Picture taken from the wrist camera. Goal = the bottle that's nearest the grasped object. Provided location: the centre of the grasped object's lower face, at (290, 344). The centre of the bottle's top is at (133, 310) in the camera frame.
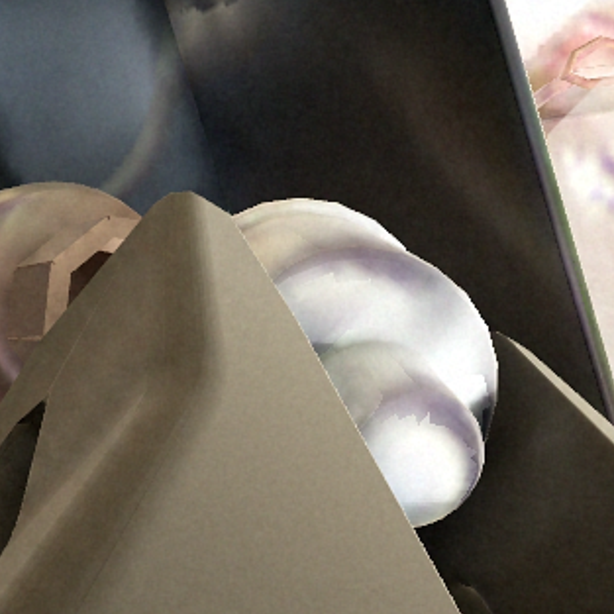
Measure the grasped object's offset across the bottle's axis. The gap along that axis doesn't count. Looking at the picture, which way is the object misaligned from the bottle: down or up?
Down
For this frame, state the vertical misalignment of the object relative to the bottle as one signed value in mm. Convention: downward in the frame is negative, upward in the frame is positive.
-2.6 mm
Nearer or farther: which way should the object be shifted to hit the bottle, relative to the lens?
Nearer
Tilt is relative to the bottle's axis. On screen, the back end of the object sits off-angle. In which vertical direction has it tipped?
Down
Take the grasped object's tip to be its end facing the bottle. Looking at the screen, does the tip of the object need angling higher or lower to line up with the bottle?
Lower
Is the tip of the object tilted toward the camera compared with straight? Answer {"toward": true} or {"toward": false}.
{"toward": false}
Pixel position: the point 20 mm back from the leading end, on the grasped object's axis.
(407, 455)
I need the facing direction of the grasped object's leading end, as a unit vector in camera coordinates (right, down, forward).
[-0.23, -0.19, 0.95]
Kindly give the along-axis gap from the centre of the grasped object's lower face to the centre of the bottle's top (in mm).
15.3 mm
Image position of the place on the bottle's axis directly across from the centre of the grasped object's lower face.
(233, 301)
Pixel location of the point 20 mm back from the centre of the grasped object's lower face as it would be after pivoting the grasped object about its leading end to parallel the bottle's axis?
(499, 339)
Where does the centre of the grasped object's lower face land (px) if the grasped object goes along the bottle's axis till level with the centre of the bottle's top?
(184, 346)
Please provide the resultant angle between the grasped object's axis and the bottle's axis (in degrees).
19.2°
